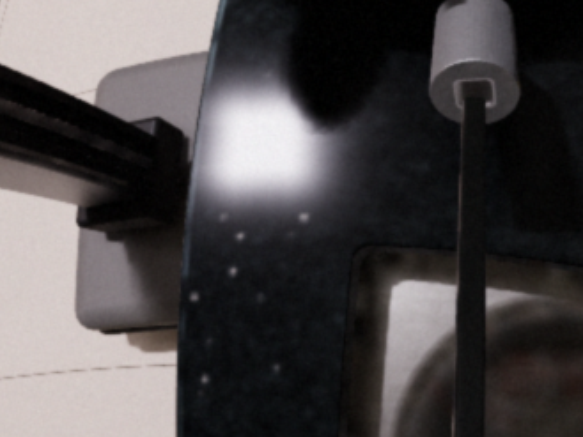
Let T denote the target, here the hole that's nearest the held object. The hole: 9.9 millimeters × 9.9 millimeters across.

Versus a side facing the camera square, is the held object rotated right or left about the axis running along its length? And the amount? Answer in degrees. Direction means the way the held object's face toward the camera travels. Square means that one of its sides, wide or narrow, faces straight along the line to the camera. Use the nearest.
Can't tell exactly from this view: somewhere between 9 degrees left and 19 degrees right. A closer look or another angle would help.
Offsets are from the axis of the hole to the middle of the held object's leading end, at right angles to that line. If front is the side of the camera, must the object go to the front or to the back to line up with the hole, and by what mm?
To the back, 4 mm.
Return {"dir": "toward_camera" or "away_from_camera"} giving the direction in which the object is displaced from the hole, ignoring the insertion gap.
{"dir": "toward_camera"}
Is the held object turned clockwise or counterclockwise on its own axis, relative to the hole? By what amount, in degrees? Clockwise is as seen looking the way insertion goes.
Hard to tell from this view: somewhere between 30 degrees clockwise and 2 degrees clockwise. I'd look again from closer, or from another side.
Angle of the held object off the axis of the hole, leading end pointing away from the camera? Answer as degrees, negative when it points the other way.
1
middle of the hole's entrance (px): x=474, y=93
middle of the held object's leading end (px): x=473, y=103
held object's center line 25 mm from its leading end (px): x=473, y=154
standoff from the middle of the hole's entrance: 12 mm
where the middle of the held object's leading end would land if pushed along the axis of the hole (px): x=473, y=83
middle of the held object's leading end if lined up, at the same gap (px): x=474, y=114
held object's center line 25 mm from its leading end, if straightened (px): x=473, y=155
